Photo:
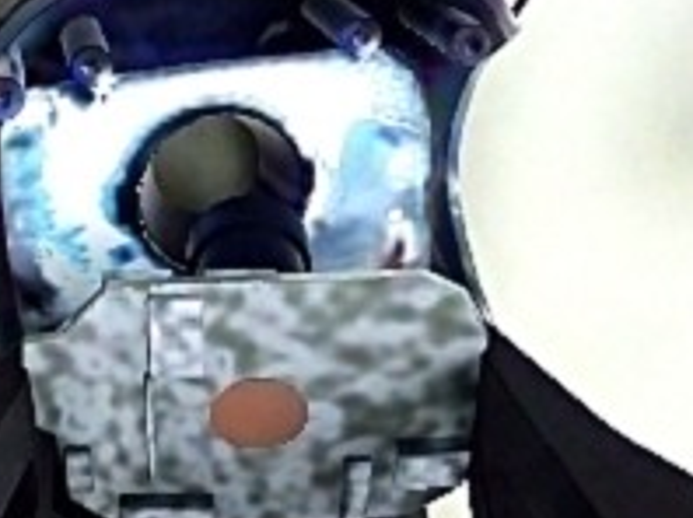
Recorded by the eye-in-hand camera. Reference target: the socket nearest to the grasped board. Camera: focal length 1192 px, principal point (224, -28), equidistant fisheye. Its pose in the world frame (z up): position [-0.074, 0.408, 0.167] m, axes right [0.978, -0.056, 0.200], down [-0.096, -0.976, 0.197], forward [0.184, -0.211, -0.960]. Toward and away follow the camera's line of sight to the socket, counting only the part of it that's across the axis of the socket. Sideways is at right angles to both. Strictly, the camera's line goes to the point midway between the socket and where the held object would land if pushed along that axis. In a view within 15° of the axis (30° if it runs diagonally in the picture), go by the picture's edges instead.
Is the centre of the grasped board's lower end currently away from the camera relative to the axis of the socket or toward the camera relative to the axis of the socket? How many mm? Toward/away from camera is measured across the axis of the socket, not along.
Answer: 5.5 mm away

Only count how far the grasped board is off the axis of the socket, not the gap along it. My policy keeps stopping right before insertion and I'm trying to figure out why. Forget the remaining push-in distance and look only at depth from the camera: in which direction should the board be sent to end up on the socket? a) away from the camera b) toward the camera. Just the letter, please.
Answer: b

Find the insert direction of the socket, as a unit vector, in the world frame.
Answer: [0.00, 0.00, -1.00]

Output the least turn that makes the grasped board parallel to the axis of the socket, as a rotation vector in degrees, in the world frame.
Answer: [-11, 11, 0]

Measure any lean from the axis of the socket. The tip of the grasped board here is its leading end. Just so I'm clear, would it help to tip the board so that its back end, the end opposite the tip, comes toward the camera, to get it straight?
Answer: Yes

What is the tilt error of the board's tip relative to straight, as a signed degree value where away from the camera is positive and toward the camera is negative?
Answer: -6°

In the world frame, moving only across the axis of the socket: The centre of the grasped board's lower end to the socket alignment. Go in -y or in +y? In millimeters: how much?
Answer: 5.2 mm +y

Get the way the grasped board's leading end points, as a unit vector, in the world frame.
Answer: [0.19, 0.18, -0.97]

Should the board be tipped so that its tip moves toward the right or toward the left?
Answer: Its tip should move toward the left.

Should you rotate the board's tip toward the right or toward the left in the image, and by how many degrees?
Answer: Toward the left, 14°

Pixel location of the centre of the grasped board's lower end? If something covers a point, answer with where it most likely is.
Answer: (248, 242)

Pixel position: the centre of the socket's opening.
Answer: (224, 197)

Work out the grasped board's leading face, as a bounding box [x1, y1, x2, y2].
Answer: [187, 192, 308, 290]

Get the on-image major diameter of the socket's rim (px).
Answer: 176

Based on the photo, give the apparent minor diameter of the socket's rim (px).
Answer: 158

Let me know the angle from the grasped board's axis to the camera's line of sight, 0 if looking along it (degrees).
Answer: 36

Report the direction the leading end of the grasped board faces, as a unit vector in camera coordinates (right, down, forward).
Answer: [-0.02, -0.39, 0.92]

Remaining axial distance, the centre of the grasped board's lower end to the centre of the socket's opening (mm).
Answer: 4.4 mm

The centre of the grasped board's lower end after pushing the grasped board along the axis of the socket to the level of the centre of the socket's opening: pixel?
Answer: (241, 229)

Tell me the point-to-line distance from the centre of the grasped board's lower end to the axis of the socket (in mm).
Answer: 5.5
